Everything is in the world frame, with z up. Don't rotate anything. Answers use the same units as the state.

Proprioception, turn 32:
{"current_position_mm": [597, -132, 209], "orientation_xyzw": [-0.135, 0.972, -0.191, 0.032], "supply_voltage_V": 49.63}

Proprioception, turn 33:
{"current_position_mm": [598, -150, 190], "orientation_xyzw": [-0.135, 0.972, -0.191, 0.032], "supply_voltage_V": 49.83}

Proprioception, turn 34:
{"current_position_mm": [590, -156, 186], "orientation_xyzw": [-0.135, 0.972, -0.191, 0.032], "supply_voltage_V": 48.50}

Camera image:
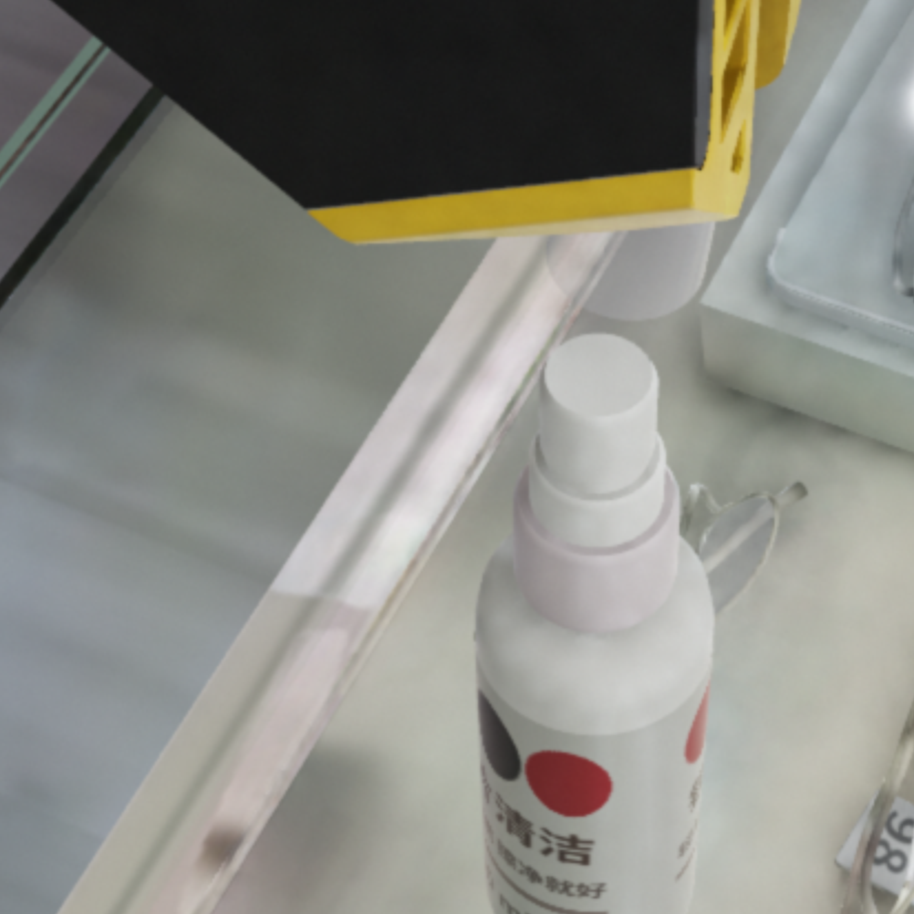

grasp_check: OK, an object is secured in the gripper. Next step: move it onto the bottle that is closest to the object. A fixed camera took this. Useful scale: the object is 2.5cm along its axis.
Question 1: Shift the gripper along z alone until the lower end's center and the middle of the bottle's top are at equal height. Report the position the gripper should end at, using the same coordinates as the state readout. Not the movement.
[590, -156, 170]
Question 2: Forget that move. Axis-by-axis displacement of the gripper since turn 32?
[-7, -24, -23]
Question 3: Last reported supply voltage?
48.50 V
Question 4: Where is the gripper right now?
[590, -156, 186]
